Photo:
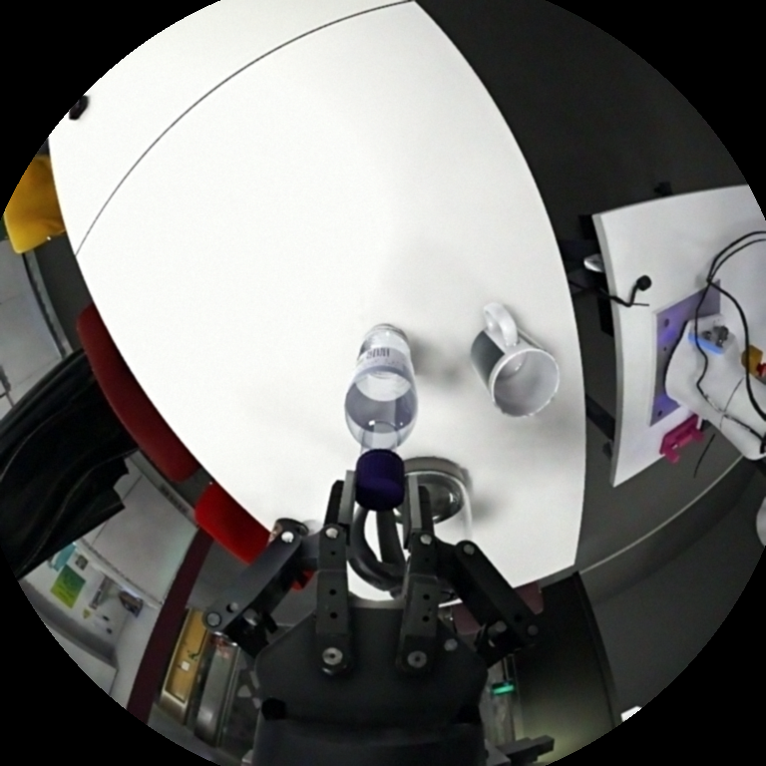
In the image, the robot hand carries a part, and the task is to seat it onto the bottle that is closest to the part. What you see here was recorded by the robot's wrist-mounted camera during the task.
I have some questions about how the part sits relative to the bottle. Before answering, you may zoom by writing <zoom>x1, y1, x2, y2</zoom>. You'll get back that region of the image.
<zoom>320, 360, 470, 510</zoom>
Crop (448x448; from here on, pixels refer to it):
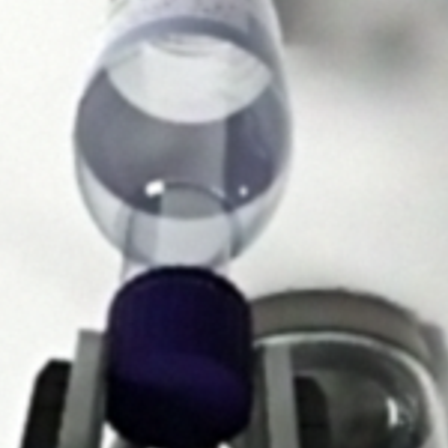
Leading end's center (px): [179, 317]
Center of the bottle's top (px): [178, 234]
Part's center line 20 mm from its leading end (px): [177, 389]
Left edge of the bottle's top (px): [113, 230]
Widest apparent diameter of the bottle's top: 129 px
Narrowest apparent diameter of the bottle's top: 99 px
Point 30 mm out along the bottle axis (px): [172, 321]
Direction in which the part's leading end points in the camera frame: [0.02, -0.45, 0.89]
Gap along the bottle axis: 34.4 mm
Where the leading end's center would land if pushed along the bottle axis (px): [185, 216]
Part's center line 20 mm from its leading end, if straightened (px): [176, 390]
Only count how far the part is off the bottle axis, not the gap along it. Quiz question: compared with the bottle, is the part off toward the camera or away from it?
Toward it
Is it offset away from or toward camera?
Toward
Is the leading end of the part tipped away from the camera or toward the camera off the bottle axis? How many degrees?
Away, 0.8°
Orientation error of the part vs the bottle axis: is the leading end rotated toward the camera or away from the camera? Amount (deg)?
Away, 0.8°
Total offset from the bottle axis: 5.8 mm
